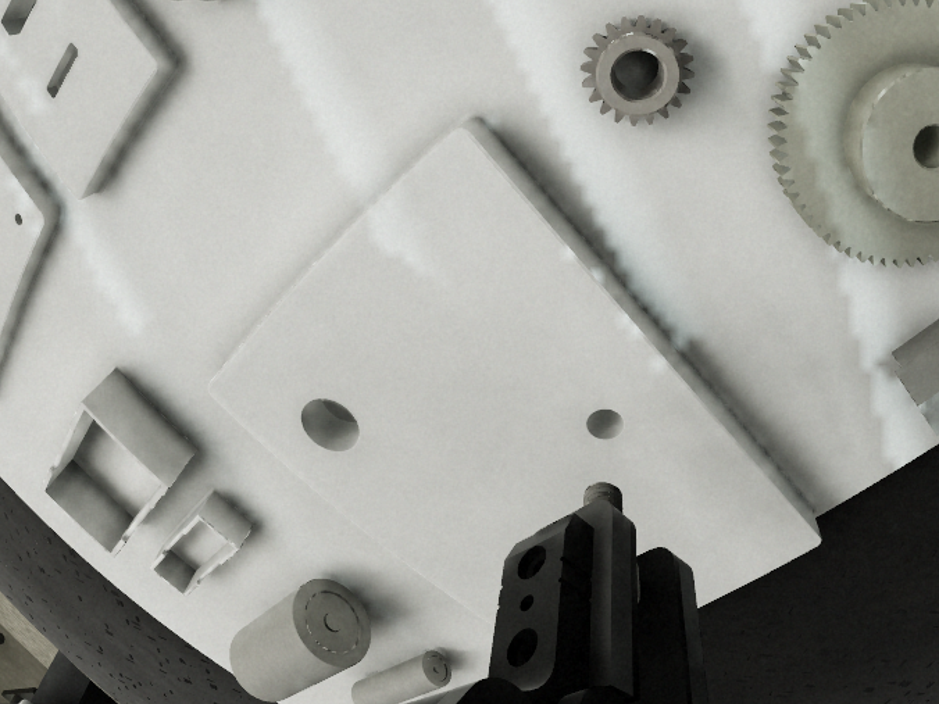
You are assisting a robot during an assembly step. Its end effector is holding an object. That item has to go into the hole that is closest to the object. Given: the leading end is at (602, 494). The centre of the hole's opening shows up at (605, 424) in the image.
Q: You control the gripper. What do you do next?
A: It's lined up and straight, so push it straight in.

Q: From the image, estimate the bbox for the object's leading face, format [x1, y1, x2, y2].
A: [583, 480, 622, 508]

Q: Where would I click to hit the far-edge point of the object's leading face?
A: (602, 508)

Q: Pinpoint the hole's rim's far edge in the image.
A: (605, 439)

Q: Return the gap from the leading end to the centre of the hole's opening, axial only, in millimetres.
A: 25.5

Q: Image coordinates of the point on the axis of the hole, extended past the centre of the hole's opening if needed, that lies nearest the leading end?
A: (604, 494)

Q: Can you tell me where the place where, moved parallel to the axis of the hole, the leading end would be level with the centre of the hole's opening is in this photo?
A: (604, 424)
